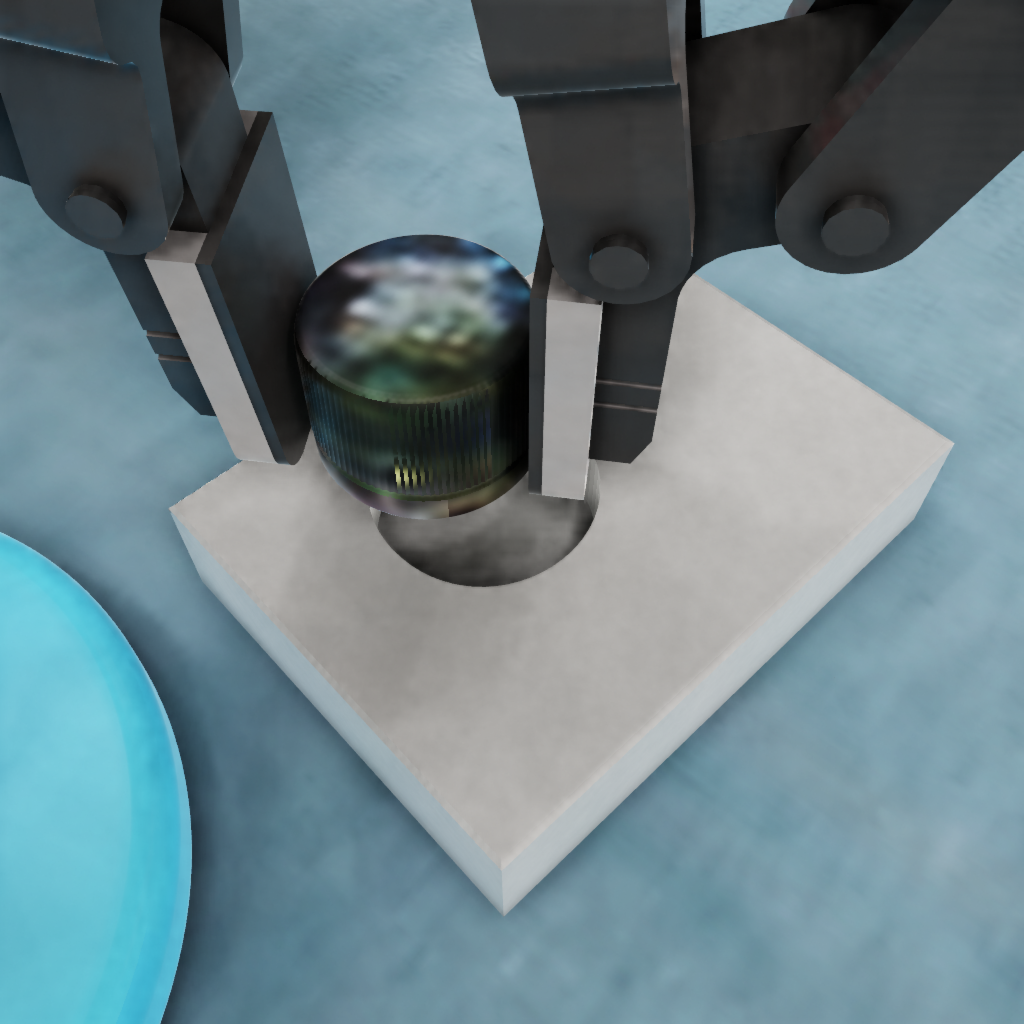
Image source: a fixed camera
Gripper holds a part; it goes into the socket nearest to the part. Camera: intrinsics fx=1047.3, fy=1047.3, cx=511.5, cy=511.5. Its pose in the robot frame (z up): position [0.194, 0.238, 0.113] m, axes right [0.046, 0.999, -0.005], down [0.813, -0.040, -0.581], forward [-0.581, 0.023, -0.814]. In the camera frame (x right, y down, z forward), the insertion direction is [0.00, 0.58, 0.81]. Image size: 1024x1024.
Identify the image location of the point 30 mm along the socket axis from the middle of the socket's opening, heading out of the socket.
[475, 324]
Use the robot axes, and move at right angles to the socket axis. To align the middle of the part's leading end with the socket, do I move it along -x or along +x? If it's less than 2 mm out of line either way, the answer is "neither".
neither
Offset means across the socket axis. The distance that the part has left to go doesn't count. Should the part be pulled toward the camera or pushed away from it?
pulled
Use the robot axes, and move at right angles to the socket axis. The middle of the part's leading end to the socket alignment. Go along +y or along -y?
+y
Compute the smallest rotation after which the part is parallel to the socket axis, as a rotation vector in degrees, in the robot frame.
[0, 2, 0]
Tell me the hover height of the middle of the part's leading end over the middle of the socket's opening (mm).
10.0
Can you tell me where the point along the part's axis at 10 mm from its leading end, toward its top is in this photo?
[424, 375]
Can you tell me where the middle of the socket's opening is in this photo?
[483, 483]
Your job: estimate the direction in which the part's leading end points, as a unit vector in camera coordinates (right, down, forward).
[0.00, 0.61, 0.79]
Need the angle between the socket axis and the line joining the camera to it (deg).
37
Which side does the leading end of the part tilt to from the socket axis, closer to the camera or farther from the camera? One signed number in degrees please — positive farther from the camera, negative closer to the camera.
-2
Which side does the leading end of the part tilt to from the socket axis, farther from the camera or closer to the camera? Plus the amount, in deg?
2° closer
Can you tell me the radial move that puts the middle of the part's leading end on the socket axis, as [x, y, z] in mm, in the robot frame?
[1.5, 6.7, 0.0]
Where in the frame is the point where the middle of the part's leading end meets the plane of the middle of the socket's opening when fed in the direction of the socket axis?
[434, 476]
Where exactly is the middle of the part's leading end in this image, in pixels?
[429, 429]
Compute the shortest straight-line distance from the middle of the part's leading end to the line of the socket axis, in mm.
6.8
